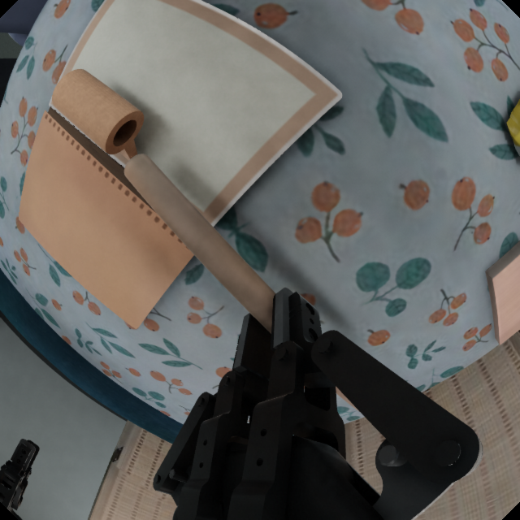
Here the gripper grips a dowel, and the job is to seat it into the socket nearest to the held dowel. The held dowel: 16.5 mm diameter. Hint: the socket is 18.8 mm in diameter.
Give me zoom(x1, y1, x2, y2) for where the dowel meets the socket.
zoom(0, 60, 210, 270)
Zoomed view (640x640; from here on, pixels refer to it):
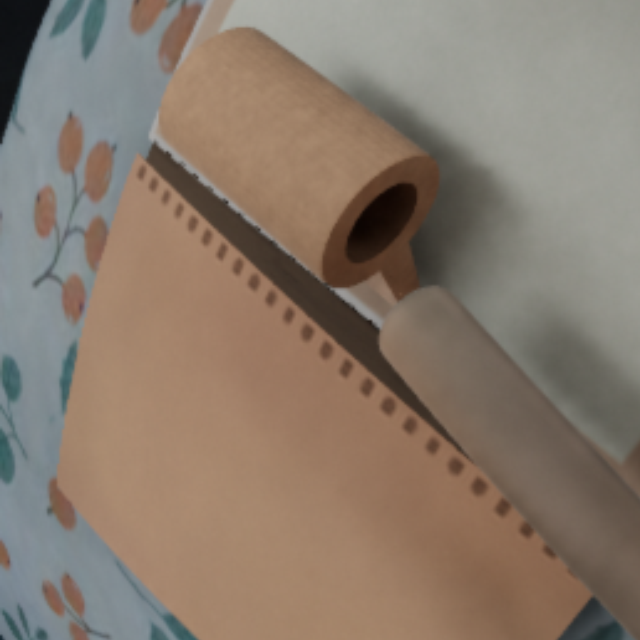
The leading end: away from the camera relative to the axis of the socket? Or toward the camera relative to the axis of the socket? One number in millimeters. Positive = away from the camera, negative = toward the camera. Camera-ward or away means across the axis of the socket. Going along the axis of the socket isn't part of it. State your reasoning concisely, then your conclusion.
Leading end at [406, 310], socket at [382, 223]
Gap along the axis ≈ 18.6 mm
Pushed straight in, it lands at [341, 255]
Its miss has a component of 10.6 px toward the camera
Scale that way ≈ 2.34 px/mm
Offset = 10.6 / 2.34 = 4.5 mm
Answer: -4.5
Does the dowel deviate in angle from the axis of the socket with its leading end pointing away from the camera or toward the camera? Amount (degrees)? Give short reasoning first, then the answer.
If it were straight, the dowel would be seen about 67° from end-on
It's seen about 59° from end-on
Its tail end leans 67 - 59 = 8° toward the camera, so its leading end points away from the camera
Answer: away, 8°
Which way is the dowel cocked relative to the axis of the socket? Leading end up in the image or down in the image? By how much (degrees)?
up, 7°
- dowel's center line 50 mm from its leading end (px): [579, 505]
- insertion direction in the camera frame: [-0.74, -0.62, -0.26]
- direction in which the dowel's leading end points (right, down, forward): [-0.68, -0.73, -0.10]
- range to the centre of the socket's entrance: 15.6 cm
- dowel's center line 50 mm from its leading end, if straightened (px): [609, 481]
